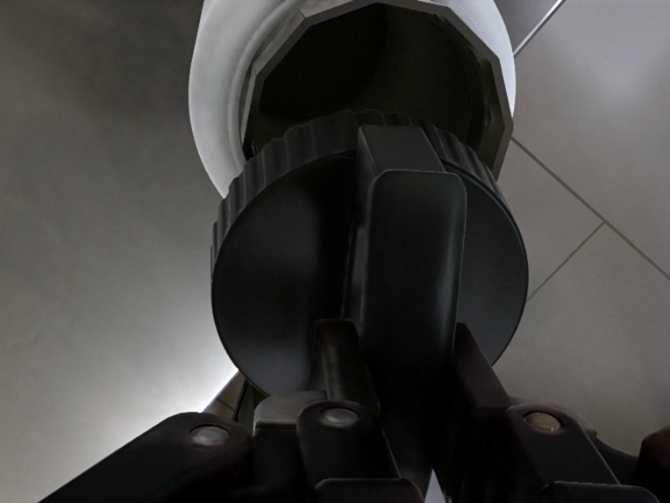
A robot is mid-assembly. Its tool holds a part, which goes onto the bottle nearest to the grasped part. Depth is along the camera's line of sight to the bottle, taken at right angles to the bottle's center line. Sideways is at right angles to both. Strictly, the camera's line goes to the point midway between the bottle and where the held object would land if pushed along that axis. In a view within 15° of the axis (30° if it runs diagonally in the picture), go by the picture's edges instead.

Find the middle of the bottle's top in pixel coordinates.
(378, 138)
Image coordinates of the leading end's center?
(358, 253)
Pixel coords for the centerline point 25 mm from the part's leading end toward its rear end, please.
(371, 308)
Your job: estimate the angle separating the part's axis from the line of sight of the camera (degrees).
28
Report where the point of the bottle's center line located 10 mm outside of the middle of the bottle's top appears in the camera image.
(385, 147)
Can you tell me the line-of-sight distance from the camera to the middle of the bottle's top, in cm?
21.4 cm
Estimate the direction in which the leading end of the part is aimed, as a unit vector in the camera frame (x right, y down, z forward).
[-0.01, -0.54, 0.84]
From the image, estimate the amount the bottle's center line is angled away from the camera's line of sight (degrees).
16
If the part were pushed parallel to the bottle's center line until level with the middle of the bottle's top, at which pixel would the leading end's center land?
(353, 242)
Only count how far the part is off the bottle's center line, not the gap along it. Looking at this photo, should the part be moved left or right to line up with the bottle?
It should be moved right.
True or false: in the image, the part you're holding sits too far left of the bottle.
True
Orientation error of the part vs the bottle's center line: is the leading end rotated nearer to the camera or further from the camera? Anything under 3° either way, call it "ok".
nearer
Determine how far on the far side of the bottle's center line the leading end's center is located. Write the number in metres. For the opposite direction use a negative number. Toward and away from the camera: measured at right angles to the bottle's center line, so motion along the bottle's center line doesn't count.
0.0195
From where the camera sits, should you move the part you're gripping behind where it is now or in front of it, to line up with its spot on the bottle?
In front
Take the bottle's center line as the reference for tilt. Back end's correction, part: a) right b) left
a
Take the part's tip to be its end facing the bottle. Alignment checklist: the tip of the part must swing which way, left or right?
left
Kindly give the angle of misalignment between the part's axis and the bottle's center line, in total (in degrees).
8
